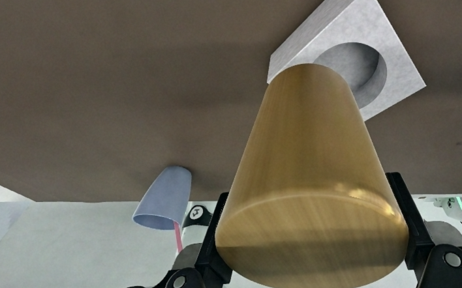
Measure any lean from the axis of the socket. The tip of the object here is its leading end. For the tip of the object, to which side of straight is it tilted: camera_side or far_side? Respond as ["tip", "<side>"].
["tip", "far_side"]
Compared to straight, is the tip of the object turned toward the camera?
No
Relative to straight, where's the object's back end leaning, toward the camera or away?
It's leaning toward the camera.
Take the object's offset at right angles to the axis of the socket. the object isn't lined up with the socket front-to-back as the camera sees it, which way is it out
forward, toward the camera
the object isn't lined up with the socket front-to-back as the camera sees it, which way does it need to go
back, away from the camera
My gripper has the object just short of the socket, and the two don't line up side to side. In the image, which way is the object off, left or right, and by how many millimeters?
Left, 39 mm
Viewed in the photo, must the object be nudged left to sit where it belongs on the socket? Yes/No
No
